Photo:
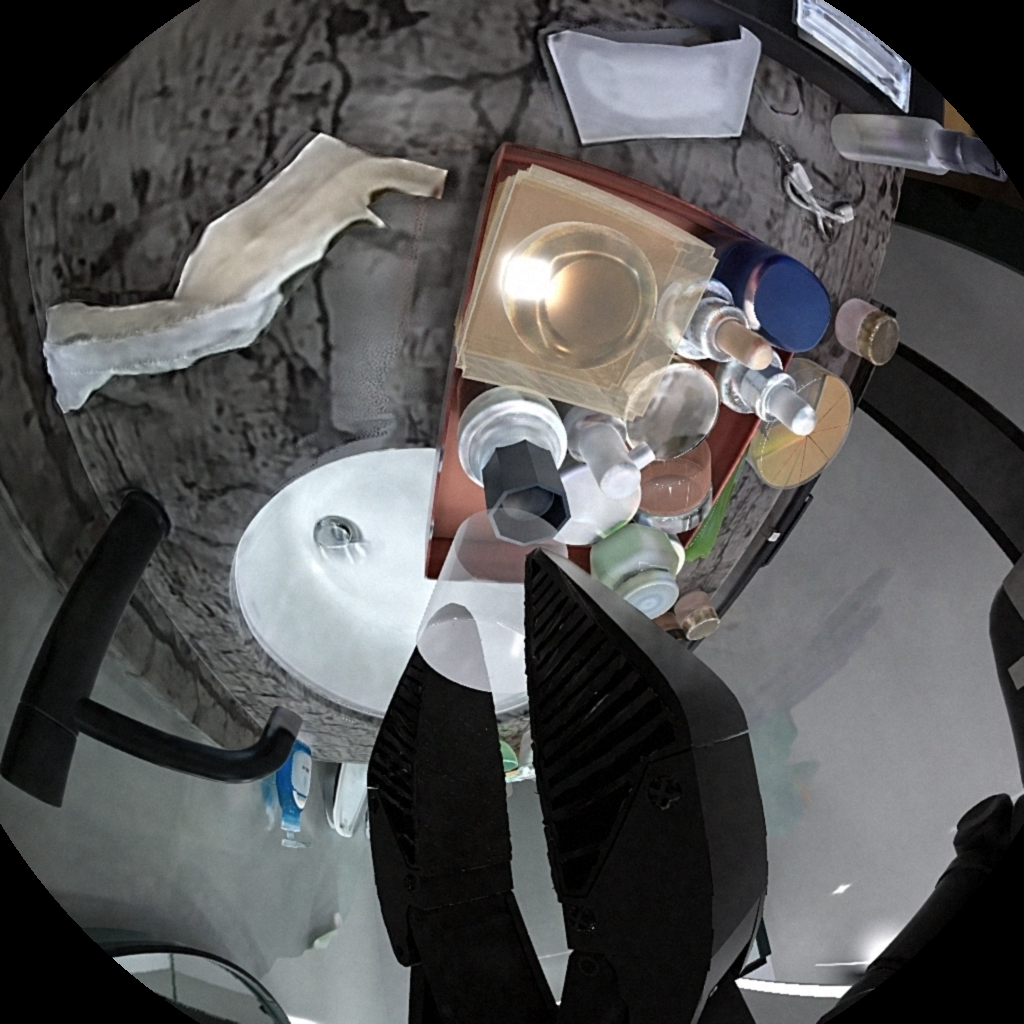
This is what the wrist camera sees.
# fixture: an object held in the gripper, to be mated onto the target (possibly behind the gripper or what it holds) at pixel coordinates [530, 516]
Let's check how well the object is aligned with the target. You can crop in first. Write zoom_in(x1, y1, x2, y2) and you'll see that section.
zoom_in(320, 410, 640, 730)
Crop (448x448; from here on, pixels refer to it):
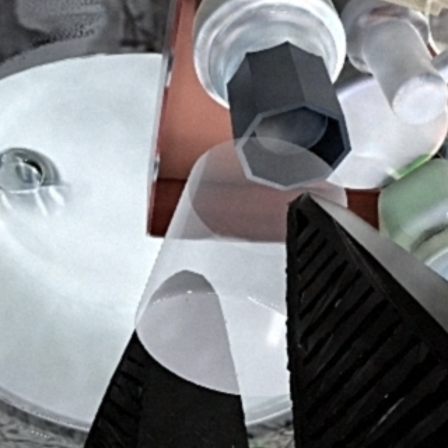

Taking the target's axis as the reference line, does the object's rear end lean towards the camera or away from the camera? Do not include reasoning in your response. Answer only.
towards

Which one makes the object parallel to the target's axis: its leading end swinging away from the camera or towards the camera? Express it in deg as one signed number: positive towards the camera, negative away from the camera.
6

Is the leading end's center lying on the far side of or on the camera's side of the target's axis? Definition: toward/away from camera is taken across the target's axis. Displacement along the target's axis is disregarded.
camera's side

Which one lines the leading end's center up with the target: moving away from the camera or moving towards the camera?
away

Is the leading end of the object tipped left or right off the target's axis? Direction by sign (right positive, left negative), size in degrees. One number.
16

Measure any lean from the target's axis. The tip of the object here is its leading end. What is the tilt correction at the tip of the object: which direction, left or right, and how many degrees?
Left, 16°

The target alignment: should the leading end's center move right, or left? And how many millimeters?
7.9 mm right

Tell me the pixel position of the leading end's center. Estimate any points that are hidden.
x=266, y=201

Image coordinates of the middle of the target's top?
x=294, y=148

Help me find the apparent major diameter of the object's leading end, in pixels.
161

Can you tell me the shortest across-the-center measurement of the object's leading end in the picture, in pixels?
114

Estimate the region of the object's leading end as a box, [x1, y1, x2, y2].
[188, 137, 347, 254]

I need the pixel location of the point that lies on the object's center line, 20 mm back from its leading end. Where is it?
x=247, y=281

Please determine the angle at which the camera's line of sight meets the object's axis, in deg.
45

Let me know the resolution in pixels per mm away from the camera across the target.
3.4

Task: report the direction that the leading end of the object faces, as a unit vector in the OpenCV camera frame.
[0.16, -0.61, 0.78]

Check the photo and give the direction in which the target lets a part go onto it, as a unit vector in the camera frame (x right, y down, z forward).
[-0.13, -0.66, 0.74]

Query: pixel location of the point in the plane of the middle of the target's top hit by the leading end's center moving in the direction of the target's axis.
x=256, y=147

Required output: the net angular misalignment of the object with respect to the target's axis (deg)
17

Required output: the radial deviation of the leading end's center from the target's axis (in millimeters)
8.3
